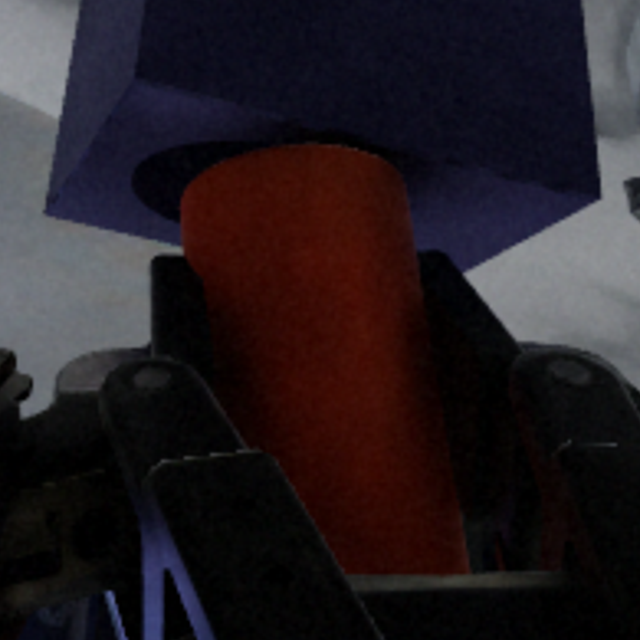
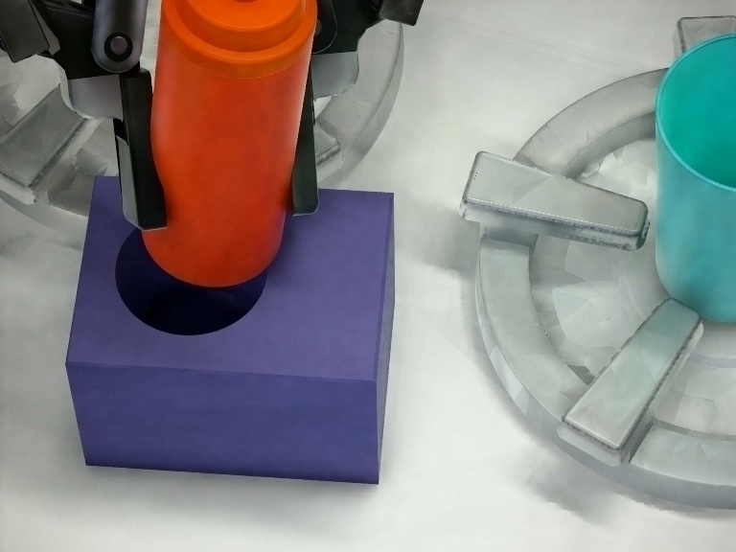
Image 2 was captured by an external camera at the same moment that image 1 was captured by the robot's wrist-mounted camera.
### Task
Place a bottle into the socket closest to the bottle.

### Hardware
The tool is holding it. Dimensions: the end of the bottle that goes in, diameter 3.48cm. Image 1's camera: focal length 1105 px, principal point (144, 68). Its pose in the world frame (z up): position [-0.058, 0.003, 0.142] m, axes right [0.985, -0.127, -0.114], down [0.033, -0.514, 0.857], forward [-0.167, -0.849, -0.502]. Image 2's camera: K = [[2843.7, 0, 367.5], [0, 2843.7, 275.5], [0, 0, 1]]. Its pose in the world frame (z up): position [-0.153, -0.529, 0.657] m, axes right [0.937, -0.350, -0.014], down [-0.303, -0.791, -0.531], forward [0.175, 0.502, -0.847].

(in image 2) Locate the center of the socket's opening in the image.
(191, 269)
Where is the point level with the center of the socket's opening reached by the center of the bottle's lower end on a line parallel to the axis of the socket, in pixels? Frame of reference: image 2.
(211, 237)
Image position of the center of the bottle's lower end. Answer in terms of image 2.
(211, 232)
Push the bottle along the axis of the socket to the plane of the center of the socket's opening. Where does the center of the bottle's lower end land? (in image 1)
(291, 177)
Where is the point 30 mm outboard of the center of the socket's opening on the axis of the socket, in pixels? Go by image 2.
(183, 202)
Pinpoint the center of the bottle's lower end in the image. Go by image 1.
(291, 192)
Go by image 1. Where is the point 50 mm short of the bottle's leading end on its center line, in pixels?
(328, 537)
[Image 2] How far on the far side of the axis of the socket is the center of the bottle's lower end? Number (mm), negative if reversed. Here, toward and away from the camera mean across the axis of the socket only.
8.6
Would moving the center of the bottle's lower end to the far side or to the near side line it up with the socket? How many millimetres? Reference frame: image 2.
near side, 8.6 mm
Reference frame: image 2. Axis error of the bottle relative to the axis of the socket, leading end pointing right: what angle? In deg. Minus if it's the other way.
-8
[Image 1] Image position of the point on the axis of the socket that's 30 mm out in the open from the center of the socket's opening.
(231, 377)
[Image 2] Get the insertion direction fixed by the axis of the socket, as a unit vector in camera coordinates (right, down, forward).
[0.01, 0.53, 0.85]
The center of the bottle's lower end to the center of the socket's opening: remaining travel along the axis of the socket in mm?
2.5 mm
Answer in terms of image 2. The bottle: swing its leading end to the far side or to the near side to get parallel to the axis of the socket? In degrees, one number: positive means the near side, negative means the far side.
-2
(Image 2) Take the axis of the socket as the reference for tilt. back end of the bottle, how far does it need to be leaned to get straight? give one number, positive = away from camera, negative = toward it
-2°
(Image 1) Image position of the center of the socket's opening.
(245, 193)
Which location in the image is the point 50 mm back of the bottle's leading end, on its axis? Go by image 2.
(227, 105)
